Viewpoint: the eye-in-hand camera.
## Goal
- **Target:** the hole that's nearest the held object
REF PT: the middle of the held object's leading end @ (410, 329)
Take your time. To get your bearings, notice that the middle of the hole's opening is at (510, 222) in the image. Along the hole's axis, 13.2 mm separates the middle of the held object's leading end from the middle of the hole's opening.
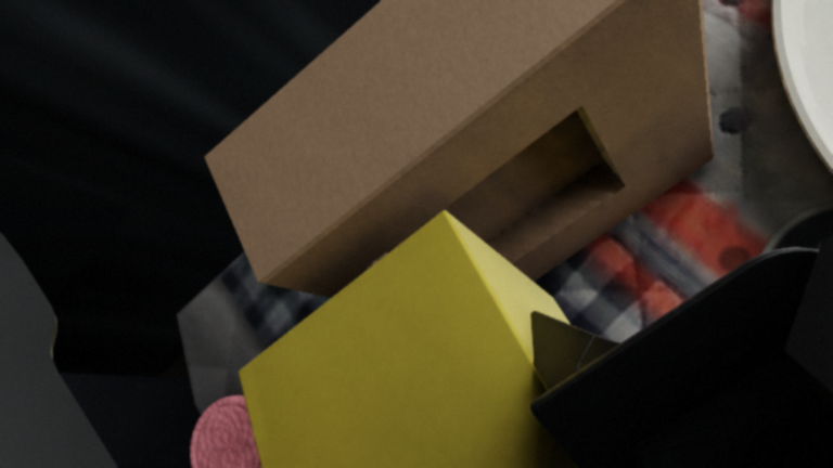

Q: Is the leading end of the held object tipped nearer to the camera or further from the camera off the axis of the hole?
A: Further

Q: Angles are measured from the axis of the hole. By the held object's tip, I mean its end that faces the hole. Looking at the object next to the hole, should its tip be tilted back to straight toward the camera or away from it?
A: Its tip should be tilted back toward the camera.

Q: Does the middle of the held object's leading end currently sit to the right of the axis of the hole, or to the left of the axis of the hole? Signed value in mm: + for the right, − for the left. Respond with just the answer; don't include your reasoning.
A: -35

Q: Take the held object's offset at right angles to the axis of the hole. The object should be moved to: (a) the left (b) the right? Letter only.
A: b

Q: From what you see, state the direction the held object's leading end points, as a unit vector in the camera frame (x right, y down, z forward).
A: [-0.38, -0.71, 0.59]

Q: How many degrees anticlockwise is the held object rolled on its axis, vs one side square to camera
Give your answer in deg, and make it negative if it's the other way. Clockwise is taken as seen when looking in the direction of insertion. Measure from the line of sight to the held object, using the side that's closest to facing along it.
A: 22

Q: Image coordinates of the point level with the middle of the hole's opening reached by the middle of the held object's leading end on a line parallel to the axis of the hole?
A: (387, 285)

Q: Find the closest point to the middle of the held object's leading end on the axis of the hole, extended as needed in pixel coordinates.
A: (537, 263)

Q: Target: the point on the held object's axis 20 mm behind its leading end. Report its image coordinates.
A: (443, 400)
